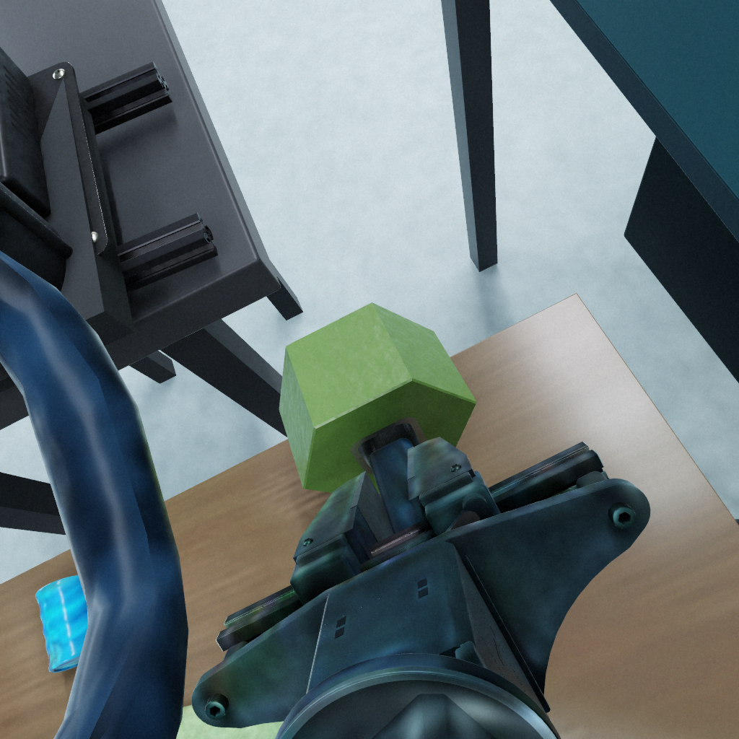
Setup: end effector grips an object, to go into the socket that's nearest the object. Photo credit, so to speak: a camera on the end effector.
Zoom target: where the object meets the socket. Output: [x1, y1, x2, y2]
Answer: [270, 390, 440, 560]
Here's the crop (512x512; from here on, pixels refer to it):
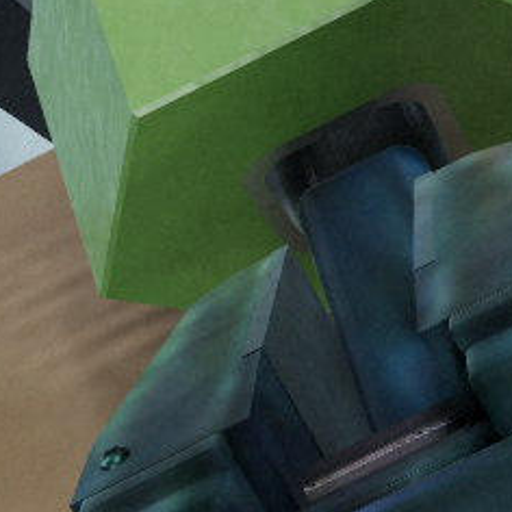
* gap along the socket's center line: 0.3 cm
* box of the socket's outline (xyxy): [255, 91, 458, 245]
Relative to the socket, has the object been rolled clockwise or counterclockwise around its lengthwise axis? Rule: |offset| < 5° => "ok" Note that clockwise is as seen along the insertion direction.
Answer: ok
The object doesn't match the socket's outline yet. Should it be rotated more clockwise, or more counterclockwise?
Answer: It should be rotated more clockwise.
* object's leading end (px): [370, 192]
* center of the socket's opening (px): [361, 171]
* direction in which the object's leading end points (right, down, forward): [-0.26, -0.65, 0.71]
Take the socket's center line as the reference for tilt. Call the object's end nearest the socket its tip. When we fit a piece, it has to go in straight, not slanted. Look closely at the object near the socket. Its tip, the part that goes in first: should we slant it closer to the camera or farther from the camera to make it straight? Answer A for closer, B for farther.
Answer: A
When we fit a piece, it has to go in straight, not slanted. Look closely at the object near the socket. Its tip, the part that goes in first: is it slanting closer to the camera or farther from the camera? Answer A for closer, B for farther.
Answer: B
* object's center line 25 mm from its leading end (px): [439, 375]
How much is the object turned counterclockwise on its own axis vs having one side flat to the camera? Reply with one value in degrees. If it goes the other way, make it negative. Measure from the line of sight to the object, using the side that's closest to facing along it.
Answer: +10
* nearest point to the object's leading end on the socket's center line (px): [371, 193]
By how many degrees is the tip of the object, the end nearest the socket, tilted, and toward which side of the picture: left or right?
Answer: 3° to the right
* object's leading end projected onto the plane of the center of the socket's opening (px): [360, 170]
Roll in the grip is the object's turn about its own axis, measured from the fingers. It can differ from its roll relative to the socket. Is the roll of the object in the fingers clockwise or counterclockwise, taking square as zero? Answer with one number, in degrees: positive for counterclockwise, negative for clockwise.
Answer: -1
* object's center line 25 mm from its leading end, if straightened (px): [455, 382]
